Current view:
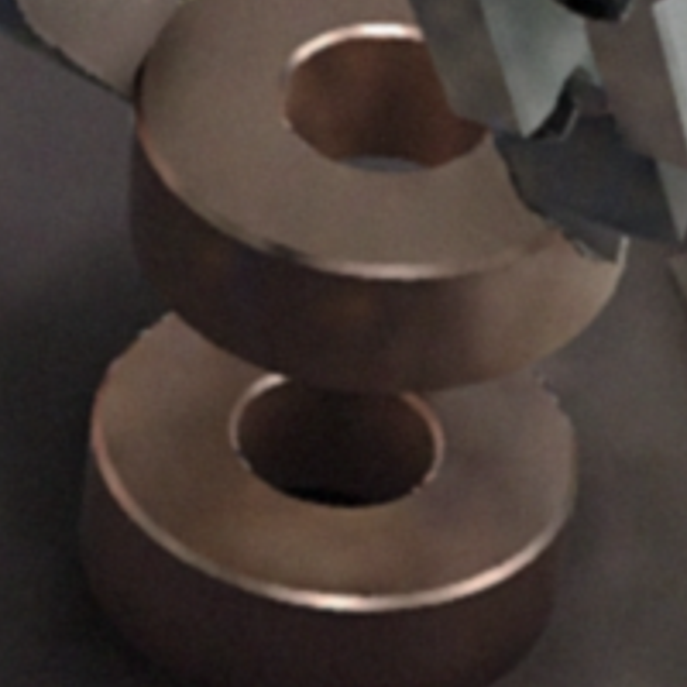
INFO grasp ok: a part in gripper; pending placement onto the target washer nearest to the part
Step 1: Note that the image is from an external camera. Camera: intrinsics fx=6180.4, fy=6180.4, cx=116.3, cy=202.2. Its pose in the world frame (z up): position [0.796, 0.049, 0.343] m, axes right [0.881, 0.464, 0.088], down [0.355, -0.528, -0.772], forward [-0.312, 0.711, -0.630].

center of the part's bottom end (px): [377, 225]
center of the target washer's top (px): [336, 435]
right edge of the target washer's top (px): [581, 472]
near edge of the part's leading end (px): [352, 398]
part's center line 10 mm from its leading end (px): [384, 131]
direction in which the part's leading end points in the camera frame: [-0.03, 0.74, 0.68]
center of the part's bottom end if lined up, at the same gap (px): [364, 248]
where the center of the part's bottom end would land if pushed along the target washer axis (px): [349, 412]
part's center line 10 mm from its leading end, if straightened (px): [391, 127]
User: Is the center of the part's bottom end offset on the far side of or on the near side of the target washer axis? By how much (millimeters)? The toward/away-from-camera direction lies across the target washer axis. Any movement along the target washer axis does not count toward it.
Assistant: 3.1 mm to the far side
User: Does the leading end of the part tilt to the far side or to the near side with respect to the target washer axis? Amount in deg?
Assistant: 4° to the far side
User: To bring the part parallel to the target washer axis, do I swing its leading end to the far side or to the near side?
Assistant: near side
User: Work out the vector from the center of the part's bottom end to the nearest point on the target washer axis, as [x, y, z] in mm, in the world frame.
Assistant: [0.4, -3.1, 0.0]
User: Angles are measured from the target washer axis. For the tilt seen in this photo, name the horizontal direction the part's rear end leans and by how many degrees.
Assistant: Left, 3°
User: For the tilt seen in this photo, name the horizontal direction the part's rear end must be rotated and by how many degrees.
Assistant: Right, 3°
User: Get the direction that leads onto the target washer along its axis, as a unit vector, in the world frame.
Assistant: [0.00, 0.00, -1.00]
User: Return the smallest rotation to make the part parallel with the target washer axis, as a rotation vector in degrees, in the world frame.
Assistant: [-4, 1, 0]
